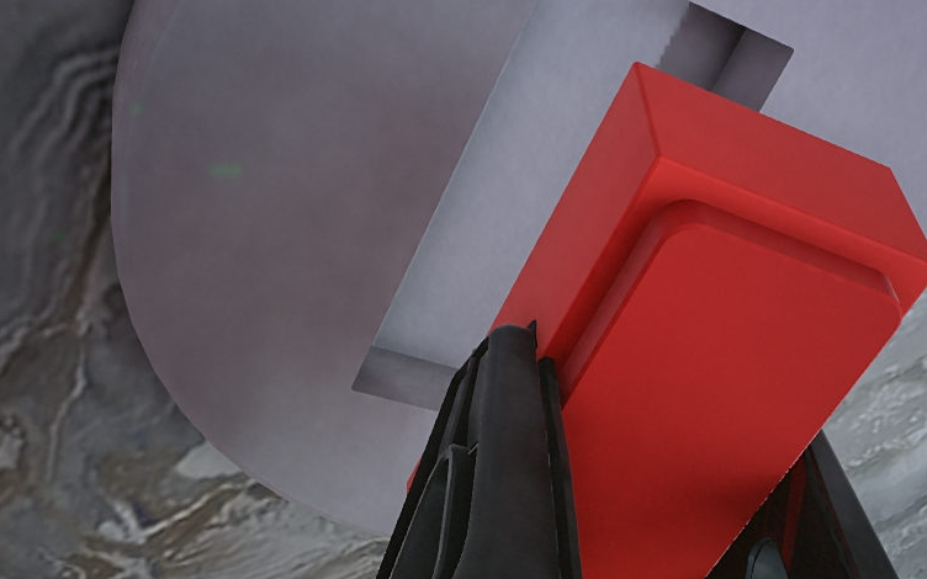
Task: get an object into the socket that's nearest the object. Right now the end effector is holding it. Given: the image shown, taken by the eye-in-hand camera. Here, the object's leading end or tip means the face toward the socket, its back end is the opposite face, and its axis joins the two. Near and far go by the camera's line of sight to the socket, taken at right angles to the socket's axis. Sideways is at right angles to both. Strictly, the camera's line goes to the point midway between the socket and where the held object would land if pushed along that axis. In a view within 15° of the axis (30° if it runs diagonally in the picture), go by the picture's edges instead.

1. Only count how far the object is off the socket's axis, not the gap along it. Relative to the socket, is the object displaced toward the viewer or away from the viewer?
Toward the viewer
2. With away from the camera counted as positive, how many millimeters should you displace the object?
2 mm
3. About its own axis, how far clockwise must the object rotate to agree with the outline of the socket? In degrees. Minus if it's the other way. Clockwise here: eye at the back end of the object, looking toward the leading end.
3
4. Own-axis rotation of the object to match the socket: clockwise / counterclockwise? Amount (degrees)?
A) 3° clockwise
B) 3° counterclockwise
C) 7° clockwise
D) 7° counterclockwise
A
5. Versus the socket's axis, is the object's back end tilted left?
yes
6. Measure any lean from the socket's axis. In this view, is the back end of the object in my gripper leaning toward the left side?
Yes
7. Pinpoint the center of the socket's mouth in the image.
[565, 225]
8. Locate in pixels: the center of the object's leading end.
[629, 338]
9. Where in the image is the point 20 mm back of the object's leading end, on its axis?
[649, 451]
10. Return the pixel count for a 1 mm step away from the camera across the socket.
6.1
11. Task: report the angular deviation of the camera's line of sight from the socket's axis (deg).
32°
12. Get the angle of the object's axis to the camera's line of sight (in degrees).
38°
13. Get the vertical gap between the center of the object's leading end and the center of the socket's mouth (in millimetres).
31 mm
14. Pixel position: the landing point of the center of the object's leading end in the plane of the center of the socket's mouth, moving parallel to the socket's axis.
[560, 216]
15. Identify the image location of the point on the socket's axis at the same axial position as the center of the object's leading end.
[634, 348]
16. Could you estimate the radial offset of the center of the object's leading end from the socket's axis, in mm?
2 mm
